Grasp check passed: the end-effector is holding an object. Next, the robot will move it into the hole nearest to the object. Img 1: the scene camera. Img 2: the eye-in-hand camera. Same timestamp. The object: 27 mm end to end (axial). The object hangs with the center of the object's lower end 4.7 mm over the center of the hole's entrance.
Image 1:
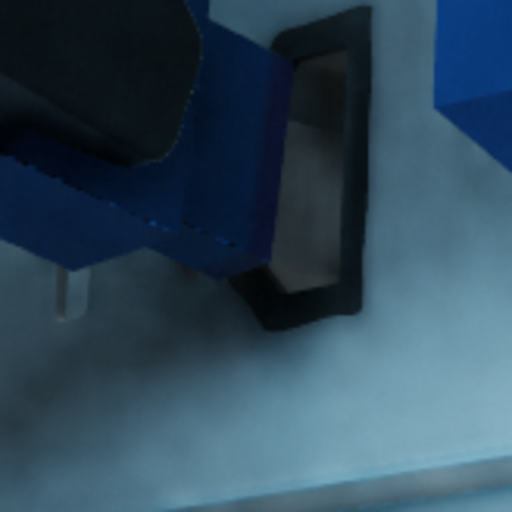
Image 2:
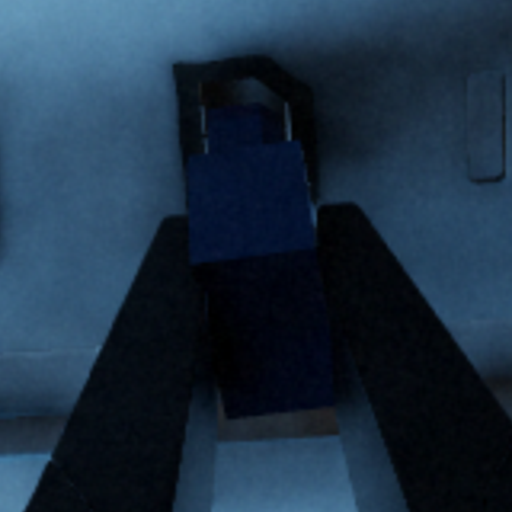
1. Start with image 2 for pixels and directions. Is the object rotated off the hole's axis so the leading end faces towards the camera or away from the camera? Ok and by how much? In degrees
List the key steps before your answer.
If it were straight, the object would be seen about 29° from end-on
It's seen about 38° from end-on
Its tail end leans 38 - 29 = 9° away from the camera, so its leading end points towards the camera
=> towards, 9 deg
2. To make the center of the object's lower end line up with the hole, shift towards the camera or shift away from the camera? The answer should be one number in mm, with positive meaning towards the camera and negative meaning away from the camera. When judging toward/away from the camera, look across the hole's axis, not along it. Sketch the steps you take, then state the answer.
Image 2: leading end at (253, 163), hole at (248, 151)
Image 1: leading end at (247, 173), hole at (298, 172)
Let g be the gap along the axis, d the offset away from image 2's camera, and s the offset to the right in image 2
s ≈ 0.4 mm
In image 2 it looks 1.4 mm out along the axis: 0.47 g + 0.88 d = 1.4
In image 1 it looks 3.7 mm out along the axis: 0.77 g + 0.21 d + 0.6 s = 3.7
Solving: g = 4.8 mm, d = -0.9 mm
=> -0.9
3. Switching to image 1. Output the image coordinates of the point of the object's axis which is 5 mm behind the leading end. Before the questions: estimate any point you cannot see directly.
(198, 149)
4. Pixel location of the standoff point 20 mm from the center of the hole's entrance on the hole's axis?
(93, 119)
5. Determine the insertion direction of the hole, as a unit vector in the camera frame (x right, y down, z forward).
[0.71, 0.22, 0.67]
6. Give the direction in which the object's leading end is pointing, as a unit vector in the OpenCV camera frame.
[0.69, 0.38, 0.61]
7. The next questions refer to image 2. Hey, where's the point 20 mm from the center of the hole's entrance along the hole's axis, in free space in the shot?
(257, 244)
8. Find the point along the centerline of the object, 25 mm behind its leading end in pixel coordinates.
(267, 324)
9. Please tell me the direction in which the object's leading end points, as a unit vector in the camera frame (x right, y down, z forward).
[0.03, -0.52, 0.85]
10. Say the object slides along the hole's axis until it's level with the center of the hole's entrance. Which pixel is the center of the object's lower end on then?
(251, 143)
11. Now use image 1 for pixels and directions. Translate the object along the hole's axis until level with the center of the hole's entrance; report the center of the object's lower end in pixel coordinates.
(295, 185)
